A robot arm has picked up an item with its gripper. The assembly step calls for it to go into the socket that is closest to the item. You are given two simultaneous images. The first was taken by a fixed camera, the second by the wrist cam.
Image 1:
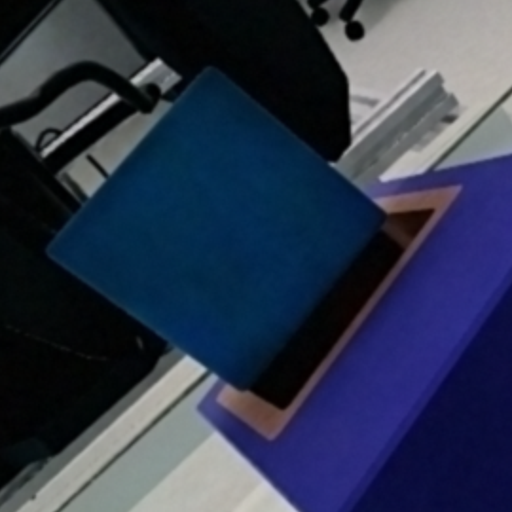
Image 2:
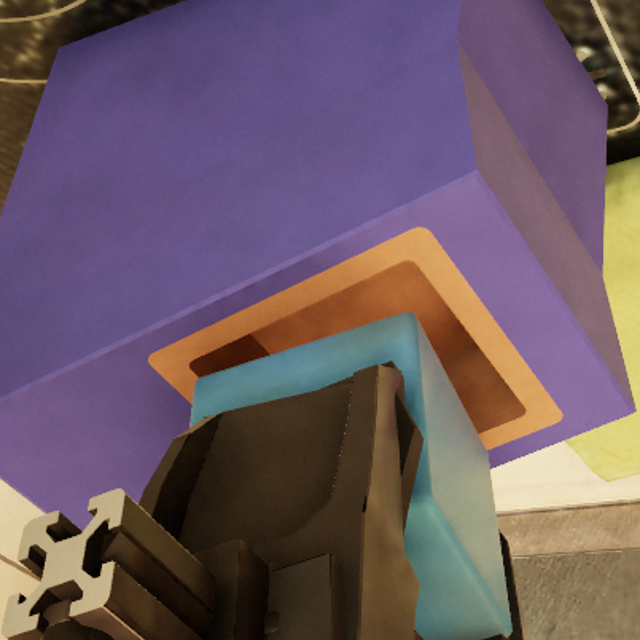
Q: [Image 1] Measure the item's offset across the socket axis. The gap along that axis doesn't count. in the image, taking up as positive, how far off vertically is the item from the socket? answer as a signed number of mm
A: -1 mm

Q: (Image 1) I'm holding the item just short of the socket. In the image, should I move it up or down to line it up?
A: up

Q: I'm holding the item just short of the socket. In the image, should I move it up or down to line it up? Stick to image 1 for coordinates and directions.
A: up

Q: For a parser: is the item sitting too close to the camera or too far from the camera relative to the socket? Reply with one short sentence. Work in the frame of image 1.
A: It is too close to the camera.

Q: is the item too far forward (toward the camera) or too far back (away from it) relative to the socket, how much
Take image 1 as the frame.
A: too far forward, 2 mm
